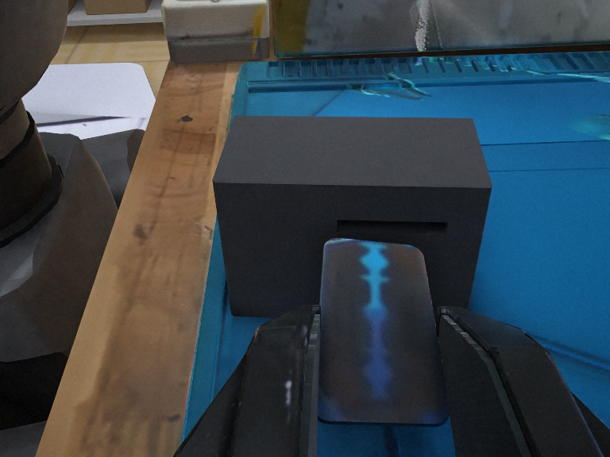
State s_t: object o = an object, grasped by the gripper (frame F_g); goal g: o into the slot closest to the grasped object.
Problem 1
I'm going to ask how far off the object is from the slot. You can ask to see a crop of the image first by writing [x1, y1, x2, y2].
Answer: [180, 117, 520, 457]
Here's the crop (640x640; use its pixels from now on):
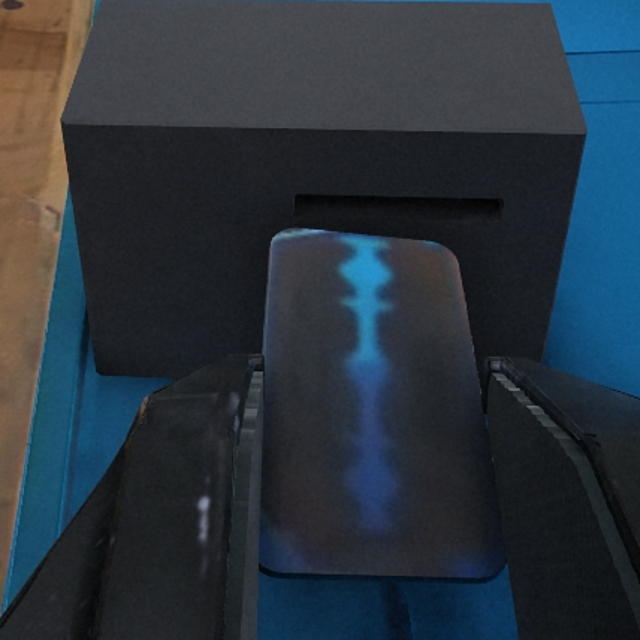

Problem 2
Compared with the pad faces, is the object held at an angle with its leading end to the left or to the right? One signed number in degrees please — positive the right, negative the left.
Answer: 2

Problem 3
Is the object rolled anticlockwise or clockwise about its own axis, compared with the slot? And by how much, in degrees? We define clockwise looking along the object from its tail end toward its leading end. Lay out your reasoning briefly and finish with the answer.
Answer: Across its leading end, its midline runs from (276, 226) to (451, 245)
Matched to the slot, that would run from (275, 234) to (453, 237)
So it's rolled about 8° clockwise
So: clockwise, 8°

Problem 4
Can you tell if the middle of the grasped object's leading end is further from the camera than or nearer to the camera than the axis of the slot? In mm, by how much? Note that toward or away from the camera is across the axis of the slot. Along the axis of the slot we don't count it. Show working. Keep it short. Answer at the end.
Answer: Leading end at (364, 236), slot at (397, 207)
Gap along the axis ≈ 8.5 mm
Pushed straight in, it lands at (363, 189)
Its miss has a component of 19.4 px nearer to the camera
Scale that way ≈ 6.84 px/mm
Offset = 19.4 / 6.84 = 2.8 mm
So: nearer, 2.8 mm

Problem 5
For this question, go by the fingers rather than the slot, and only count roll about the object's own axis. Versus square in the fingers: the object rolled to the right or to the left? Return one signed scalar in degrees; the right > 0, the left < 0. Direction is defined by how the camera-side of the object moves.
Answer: 7

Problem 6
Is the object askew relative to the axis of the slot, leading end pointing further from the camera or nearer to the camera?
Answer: nearer
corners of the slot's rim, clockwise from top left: (293, 194), (504, 199), (501, 221), (293, 215)
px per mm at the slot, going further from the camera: 6.8
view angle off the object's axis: 46°
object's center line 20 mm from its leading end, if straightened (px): (367, 367)
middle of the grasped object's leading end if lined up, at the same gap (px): (400, 254)
